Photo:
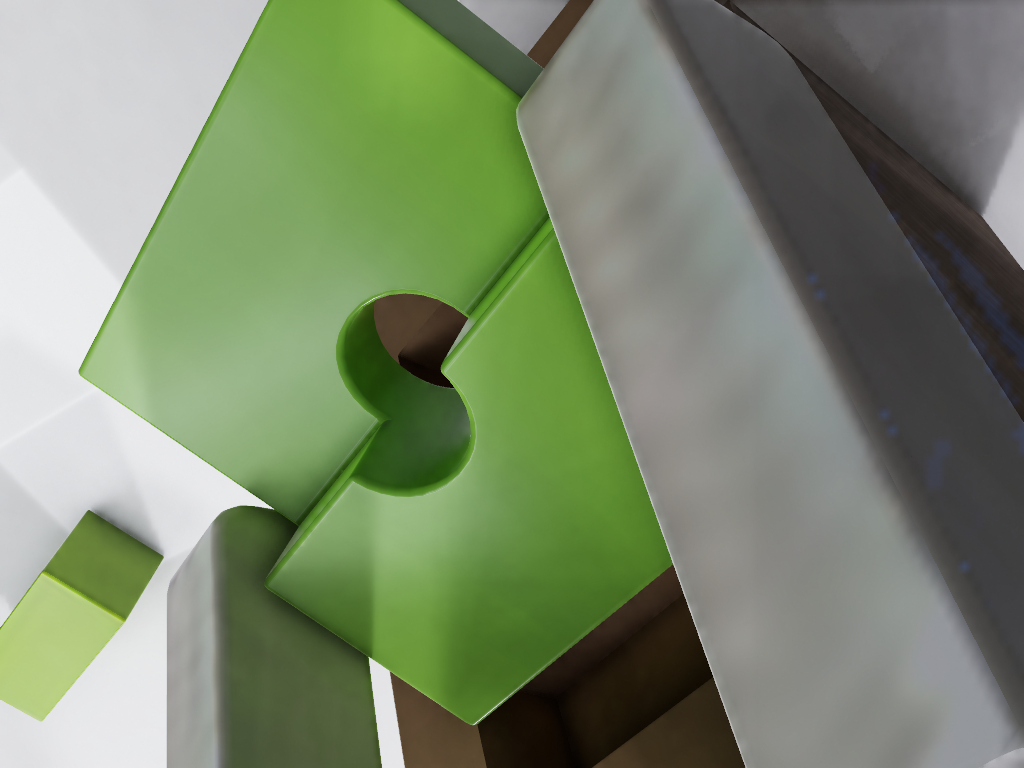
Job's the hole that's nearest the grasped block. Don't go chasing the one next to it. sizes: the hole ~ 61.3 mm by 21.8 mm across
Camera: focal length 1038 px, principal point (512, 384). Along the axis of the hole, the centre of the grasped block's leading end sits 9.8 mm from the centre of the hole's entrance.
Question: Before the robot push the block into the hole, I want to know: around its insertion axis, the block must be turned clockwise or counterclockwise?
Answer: Counterclockwise

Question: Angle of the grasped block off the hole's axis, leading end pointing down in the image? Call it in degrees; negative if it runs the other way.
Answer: 16.8

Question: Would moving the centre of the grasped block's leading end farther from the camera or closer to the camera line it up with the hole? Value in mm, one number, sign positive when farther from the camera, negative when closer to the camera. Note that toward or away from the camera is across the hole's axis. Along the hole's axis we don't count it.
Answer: 6.5

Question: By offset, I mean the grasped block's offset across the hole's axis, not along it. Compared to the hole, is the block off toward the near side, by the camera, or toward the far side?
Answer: Toward the near side, 6.5 mm.

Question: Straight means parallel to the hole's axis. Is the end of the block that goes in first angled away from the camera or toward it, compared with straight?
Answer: toward

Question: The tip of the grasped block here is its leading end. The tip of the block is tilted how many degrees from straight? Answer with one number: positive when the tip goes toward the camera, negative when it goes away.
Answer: +23.7°

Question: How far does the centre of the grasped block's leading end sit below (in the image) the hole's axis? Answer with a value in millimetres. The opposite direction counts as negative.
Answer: -9.3

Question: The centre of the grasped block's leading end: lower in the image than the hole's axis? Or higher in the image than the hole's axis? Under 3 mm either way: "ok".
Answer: Higher
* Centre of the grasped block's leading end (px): (646, 534)
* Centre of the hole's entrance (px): (642, 622)
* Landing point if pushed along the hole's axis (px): (706, 555)
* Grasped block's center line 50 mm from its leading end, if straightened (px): (216, 378)
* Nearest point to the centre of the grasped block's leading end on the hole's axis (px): (581, 604)
